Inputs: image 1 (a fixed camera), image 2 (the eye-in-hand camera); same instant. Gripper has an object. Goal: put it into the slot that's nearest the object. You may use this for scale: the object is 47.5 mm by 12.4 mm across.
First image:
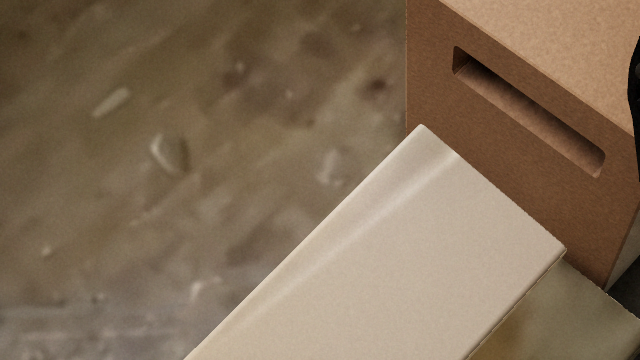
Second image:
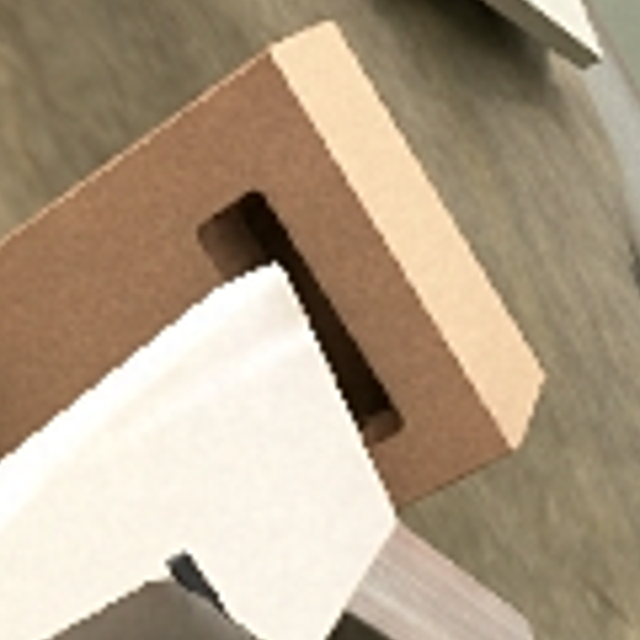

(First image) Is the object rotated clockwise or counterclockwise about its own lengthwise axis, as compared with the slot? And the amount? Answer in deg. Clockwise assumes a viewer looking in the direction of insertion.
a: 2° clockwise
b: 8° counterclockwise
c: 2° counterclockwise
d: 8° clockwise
d
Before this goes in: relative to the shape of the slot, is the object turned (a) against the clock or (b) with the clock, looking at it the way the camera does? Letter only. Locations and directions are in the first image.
b
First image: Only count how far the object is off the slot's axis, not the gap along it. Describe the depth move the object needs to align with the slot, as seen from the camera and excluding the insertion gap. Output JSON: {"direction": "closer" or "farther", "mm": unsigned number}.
{"direction": "farther", "mm": 5.6}
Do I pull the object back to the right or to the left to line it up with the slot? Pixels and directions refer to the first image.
left
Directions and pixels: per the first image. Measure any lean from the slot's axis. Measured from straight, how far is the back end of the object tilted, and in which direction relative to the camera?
4°, away from the camera
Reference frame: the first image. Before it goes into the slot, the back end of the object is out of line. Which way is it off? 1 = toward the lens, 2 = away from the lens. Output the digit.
2
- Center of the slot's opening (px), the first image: [525, 111]
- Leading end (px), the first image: [489, 191]
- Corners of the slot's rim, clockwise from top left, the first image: [453, 43], [607, 153], [597, 180], [451, 73]
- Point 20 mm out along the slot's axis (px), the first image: [475, 161]
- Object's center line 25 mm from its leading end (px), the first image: [422, 262]
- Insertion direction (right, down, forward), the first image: [0.70, -0.66, 0.29]
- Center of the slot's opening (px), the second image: [300, 328]
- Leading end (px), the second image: [308, 409]
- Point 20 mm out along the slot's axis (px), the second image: [271, 360]
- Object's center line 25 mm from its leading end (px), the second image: [259, 465]
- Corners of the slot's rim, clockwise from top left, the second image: [191, 229], [258, 185], [408, 427], [340, 464]
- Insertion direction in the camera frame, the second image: [0.35, -0.41, 0.85]
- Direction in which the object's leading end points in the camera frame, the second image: [0.40, -0.43, 0.81]
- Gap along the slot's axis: 25.7 mm
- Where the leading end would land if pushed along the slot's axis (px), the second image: [342, 364]
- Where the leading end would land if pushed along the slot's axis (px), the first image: [554, 125]
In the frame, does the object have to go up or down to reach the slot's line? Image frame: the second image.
It has to go up in the frame.
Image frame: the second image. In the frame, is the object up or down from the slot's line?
It's down from the line in the frame.
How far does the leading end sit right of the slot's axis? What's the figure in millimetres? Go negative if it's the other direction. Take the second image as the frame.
8.0
